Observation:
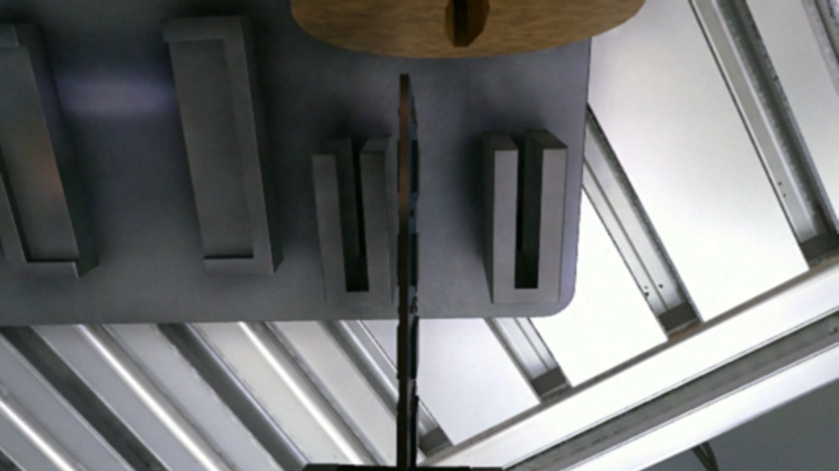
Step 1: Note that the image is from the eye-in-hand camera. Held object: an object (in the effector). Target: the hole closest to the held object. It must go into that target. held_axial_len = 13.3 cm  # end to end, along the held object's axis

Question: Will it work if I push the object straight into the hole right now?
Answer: Not yet. Swing the object's tail end 4 degrees away from the camera, pivoting on its leading end. Shift the object 9.2 mm right and 5.5 mm towards the camera. Then guide it straight in.
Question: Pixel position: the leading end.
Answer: (409, 97)
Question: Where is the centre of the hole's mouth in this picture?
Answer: (465, 21)
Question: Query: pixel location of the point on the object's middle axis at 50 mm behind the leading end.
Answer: (408, 390)
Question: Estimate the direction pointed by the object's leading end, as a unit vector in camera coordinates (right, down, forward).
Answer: [0.01, -1.00, -0.03]
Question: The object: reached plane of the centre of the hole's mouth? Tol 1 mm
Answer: no
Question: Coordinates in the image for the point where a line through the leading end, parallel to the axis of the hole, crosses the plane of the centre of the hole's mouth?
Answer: (408, 32)
